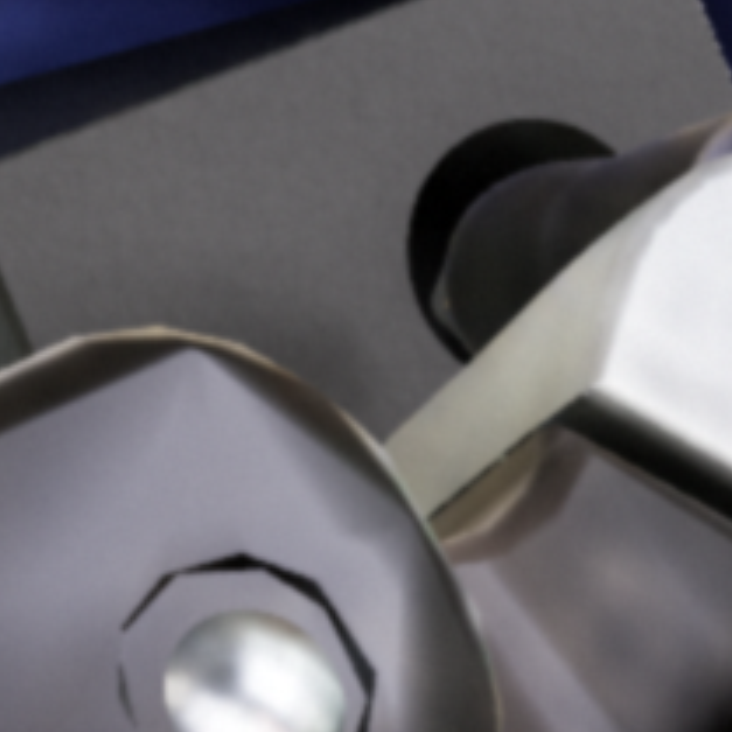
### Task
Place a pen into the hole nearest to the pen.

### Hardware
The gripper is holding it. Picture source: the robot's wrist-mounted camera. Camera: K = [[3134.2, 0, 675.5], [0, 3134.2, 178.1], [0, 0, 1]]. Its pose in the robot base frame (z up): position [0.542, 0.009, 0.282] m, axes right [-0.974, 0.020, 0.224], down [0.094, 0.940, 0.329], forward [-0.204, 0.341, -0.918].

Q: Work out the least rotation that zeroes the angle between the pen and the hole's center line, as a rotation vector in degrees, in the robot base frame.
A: [2, -1, 0]
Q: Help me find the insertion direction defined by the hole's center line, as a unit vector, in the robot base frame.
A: [0.22, 0.43, -0.87]
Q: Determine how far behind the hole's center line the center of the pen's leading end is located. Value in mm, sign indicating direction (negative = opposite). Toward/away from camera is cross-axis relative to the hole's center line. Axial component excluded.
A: -10.2
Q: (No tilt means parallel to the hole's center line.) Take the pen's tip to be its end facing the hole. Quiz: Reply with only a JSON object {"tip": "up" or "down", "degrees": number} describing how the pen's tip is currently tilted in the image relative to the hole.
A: {"tip": "up", "degrees": 2}
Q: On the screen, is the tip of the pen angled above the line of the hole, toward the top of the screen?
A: Yes
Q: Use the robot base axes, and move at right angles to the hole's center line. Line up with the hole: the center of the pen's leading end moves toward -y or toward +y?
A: -y
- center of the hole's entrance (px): [537, 254]
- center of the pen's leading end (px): [453, 301]
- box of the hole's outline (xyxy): [407, 119, 664, 392]
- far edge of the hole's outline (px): [657, 217]
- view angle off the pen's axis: 20 deg
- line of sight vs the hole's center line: 22 deg
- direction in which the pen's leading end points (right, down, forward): [-0.39, 0.11, 0.91]
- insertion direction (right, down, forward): [-0.40, 0.14, 0.90]
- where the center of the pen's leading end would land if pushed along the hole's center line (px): [395, 319]
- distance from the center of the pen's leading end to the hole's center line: 10.3 mm
